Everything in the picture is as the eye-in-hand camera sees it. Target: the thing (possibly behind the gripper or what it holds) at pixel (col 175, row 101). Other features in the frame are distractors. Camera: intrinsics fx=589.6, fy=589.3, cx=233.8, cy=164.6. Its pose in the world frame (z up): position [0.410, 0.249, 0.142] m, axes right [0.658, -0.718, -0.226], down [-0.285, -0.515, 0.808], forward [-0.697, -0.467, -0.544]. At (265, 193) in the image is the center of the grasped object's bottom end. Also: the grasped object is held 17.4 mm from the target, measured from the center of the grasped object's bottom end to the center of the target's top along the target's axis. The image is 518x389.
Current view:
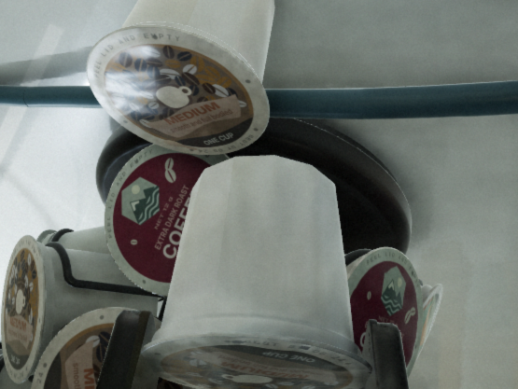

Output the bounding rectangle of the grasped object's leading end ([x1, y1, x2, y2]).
[194, 153, 336, 225]
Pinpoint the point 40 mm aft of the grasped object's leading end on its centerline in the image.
(255, 349)
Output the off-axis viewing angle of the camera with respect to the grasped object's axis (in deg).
60°
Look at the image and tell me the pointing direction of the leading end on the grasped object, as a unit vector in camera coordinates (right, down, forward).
[0.08, -0.84, 0.54]
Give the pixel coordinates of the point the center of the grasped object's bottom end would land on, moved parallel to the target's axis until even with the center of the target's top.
(277, 140)
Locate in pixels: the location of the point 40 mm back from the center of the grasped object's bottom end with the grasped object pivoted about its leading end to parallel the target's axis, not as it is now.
(229, 344)
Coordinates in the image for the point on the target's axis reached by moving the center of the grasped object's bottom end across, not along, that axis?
(156, 153)
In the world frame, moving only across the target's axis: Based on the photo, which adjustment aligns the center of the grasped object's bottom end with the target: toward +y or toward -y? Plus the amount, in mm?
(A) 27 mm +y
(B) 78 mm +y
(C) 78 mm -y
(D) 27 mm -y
A
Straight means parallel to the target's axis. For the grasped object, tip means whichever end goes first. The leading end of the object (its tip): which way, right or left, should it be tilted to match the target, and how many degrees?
Right, 9°
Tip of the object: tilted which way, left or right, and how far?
9° to the left
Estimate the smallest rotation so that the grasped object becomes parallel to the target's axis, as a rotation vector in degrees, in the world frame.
[-7, -5, 0]
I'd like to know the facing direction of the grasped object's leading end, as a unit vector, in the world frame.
[-0.09, 0.12, -0.99]
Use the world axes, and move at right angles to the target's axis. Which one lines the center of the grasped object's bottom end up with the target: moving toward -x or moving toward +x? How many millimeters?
-x, 13 mm
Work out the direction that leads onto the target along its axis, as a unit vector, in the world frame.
[0.00, 0.00, -1.00]
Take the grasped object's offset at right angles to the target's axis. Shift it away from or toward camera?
Toward
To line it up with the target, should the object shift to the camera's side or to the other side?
the camera's side
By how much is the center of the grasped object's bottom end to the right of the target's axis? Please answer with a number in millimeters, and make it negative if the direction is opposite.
29
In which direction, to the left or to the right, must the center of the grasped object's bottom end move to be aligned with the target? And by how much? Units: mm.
left, 29 mm
